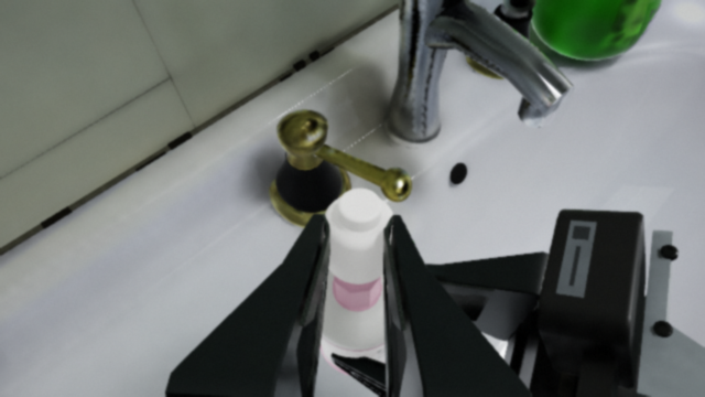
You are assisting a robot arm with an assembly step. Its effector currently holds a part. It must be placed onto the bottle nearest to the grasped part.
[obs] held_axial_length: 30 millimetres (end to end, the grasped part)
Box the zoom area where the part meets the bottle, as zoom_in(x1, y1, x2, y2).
zoom_in(290, 150, 460, 320)
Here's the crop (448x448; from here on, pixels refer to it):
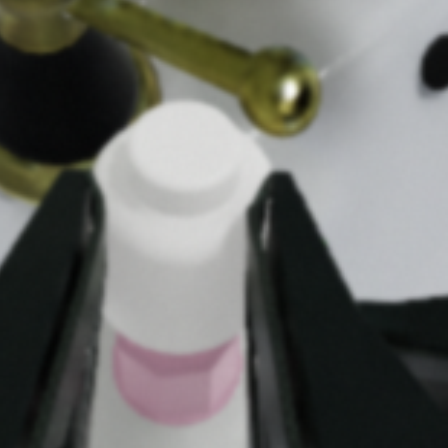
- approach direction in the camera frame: [0.02, 0.49, 0.87]
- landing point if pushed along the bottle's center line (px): (179, 291)
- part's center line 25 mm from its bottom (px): (183, 165)
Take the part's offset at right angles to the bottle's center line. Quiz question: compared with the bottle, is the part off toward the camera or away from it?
Away from it
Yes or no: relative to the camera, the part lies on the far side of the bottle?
Yes
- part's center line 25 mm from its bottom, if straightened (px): (177, 198)
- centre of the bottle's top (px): (175, 316)
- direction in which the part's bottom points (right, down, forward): [-0.01, 0.64, 0.76]
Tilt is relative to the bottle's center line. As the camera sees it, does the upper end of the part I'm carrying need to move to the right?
No
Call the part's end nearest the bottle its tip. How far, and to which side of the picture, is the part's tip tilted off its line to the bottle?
2° to the left
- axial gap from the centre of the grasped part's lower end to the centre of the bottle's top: 4.6 mm
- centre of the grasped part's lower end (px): (179, 278)
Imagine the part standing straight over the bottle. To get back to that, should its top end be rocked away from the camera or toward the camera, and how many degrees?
Toward the camera, 11 degrees.
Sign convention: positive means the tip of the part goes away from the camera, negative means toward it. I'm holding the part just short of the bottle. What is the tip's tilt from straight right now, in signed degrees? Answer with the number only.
-11
